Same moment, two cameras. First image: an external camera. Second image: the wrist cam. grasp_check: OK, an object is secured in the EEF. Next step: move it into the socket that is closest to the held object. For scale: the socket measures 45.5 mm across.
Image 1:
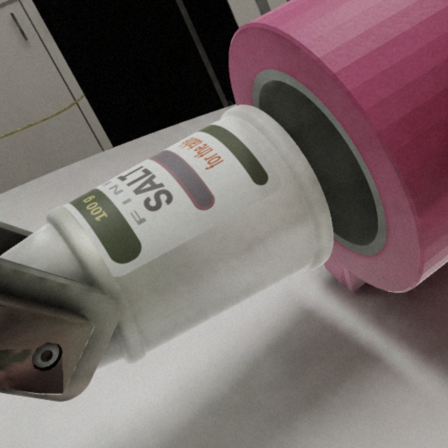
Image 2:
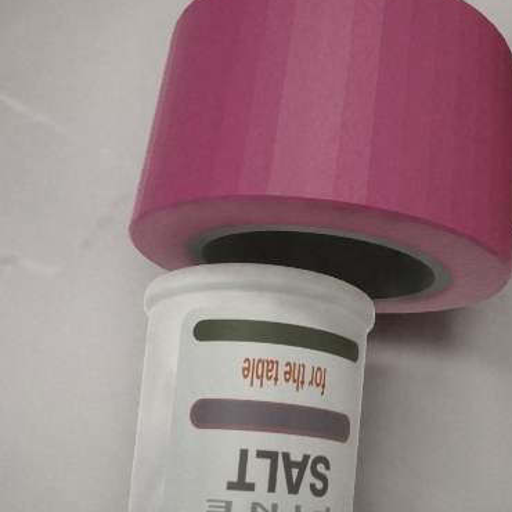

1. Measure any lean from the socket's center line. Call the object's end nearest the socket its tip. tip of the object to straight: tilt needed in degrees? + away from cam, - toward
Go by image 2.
-5°
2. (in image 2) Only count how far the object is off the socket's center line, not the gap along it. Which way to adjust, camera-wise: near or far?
Near.
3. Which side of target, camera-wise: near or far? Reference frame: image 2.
Far.
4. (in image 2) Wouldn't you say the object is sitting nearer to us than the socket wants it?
No
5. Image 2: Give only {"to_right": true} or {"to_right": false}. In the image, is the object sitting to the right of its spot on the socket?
{"to_right": false}
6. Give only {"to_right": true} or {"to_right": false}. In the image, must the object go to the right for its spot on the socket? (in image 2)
{"to_right": true}
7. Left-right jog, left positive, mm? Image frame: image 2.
-10.1 mm
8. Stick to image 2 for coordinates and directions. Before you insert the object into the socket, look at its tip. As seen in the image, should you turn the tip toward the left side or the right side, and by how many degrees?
The right side, 3 degrees
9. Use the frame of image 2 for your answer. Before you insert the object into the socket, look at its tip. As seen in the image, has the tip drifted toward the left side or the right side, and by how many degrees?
The left side, 3 degrees
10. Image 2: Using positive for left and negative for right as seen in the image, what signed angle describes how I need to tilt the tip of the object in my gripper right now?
-3°
